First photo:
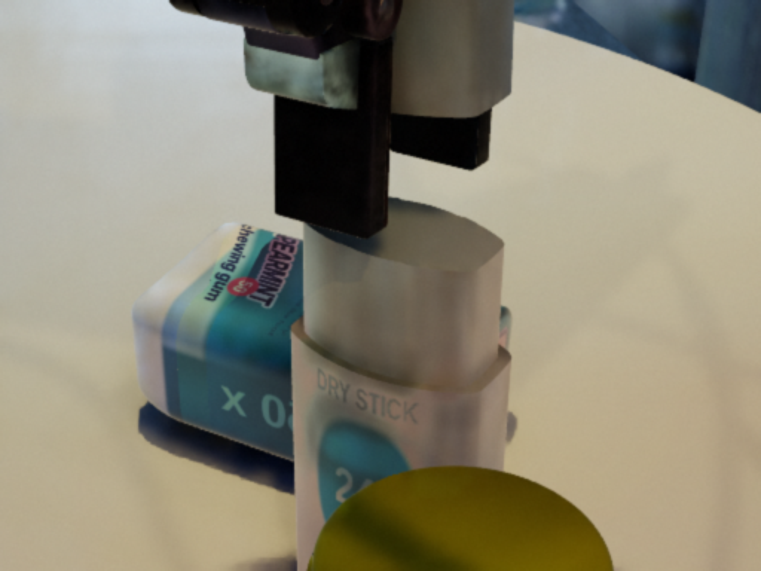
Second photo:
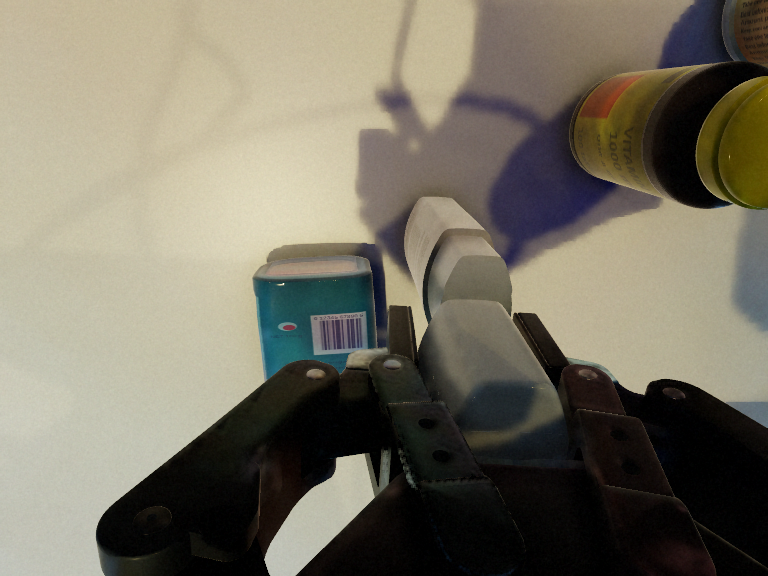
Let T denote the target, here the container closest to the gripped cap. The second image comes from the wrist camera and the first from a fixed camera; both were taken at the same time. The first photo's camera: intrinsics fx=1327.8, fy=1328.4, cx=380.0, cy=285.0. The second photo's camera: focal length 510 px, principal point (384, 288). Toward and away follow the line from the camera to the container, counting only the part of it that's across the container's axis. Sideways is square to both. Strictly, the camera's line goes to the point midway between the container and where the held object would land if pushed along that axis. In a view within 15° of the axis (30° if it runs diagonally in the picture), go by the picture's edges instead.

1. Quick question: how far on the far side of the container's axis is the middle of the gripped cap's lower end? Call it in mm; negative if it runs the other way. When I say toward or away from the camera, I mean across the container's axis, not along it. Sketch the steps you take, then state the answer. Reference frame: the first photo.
The first photo: leading end at (391, 83), container at (402, 229)
The second photo: leading end at (463, 370), container at (475, 312)
Let g be the gap along the axis, d the offset away from the first photo's camera, and s the offset to the right in the first photo
s ≈ -2.6 mm
In the first photo it looks 28.2 mm out along the axis: 0.89 g + 0.46 d = 28.2
In the second photo it looks -11.4 mm across the axis (right is positive): -1.0 d + 0.05 s = -11.4
Solving: g = 25.9 mm, d = 11.3 mm
Final answer: 11.3
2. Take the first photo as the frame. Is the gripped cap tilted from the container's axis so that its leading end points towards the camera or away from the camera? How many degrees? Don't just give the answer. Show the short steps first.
If it were straight, the gripped cap would be seen about 69° from end-on
It's seen about 70° from end-on
Its rear end leans 70 - 69 = 1° away from the camera, so its leading end points towards the camera
Final answer: towards, 1°
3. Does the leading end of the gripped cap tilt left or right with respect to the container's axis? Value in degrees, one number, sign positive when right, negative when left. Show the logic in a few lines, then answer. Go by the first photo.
Leading end at (391, 83)
10 mm back along its center line: (391, 33)
If it were straight, that would be at (392, 33)
The difference has a component of 0.9 px left
At about 5.27 px/mm, that's 0.9 / 5.27 = 0.2 mm
Its rear end leans asin(0.2 / 10) = 1° that way, so its leading end points right
Final answer: 1
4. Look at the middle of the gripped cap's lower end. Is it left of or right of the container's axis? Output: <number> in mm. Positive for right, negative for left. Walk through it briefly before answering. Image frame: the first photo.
Leading end at (391, 83), container at (402, 229)
Gap along the axis ≈ 25.9 mm
Pushed straight on, it lands at (389, 203)
Its miss has a component of 12.9 px left
Scale that way ≈ 5.02 px/mm
Offset = 12.9 / 5.02 = 2.6 mm
Final answer: -2.6
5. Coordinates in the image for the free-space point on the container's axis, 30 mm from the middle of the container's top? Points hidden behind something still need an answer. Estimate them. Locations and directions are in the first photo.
(405, 85)
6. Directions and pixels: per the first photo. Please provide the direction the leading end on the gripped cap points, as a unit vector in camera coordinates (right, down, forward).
[0.00, 0.87, 0.49]
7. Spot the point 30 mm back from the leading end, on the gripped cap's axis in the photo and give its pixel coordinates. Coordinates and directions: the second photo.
(487, 436)
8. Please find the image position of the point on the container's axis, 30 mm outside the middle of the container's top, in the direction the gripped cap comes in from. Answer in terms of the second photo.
(499, 353)
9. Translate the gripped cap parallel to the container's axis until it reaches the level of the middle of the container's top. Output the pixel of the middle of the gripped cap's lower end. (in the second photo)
(448, 333)
